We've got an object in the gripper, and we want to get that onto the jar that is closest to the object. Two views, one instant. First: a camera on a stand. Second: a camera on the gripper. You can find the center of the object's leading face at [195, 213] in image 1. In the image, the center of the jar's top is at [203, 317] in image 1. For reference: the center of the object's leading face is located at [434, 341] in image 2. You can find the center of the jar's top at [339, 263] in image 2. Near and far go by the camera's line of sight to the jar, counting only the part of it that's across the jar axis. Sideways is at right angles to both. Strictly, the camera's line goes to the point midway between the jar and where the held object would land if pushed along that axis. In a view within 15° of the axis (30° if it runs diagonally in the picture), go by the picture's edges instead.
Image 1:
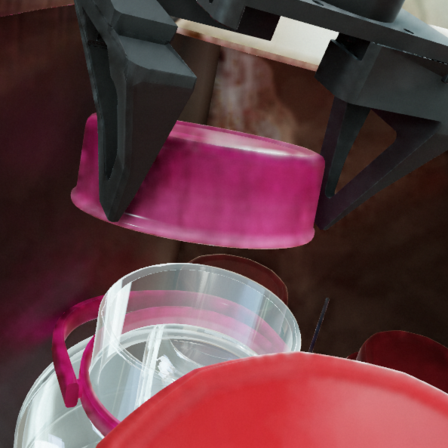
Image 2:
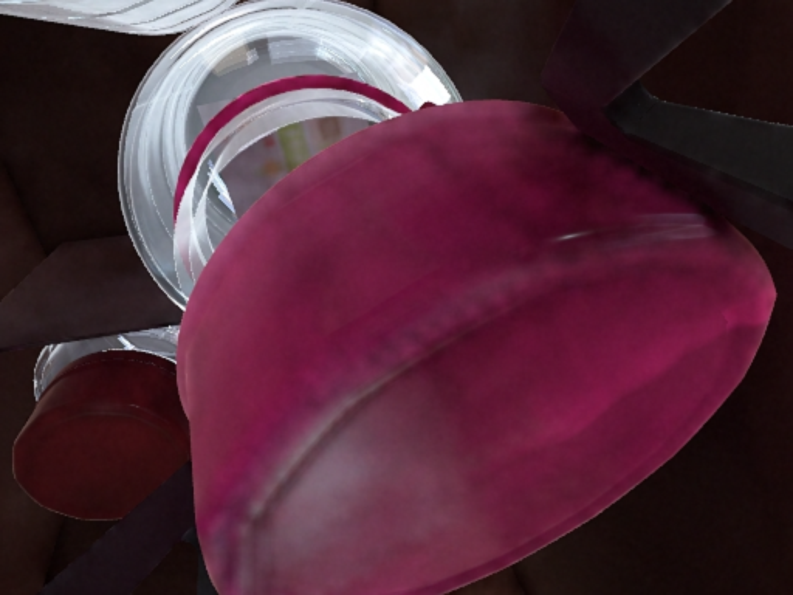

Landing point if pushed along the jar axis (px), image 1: [176, 306]
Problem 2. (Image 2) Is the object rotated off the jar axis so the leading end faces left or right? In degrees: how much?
Left, 1.3°
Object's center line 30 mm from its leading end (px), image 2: [499, 449]
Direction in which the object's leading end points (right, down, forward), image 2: [-0.36, -0.62, 0.70]
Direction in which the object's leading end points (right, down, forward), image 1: [-0.19, 0.97, 0.17]
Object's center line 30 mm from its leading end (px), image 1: [206, 148]
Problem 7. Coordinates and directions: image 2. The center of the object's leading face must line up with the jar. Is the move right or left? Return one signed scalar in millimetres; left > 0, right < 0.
13.8
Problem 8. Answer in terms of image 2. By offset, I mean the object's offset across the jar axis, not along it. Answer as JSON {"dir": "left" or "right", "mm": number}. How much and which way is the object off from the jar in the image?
{"dir": "right", "mm": 13.8}
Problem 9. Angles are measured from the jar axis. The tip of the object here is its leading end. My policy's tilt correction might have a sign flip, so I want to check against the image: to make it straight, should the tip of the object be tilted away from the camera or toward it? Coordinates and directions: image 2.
The tip should be tilted away from the camera.
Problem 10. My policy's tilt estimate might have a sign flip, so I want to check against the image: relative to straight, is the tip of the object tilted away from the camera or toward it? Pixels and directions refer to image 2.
The tip is tilted toward the camera.
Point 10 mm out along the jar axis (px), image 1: [207, 300]
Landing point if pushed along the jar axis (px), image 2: [383, 258]
